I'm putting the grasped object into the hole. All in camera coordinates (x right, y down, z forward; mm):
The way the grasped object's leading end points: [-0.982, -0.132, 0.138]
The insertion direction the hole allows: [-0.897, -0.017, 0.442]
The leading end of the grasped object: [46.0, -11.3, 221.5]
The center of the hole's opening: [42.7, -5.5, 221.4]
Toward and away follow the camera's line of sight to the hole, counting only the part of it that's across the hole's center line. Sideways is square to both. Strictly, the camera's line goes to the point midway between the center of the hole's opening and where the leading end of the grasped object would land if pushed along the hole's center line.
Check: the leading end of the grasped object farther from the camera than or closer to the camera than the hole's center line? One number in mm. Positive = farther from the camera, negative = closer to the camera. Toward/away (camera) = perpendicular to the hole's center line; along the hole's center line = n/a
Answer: +2
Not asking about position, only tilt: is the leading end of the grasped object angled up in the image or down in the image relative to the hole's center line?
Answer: Up
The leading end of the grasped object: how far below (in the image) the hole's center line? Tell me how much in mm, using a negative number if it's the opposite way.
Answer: -6
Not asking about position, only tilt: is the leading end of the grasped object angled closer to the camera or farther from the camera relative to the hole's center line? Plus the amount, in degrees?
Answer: 18 deg closer
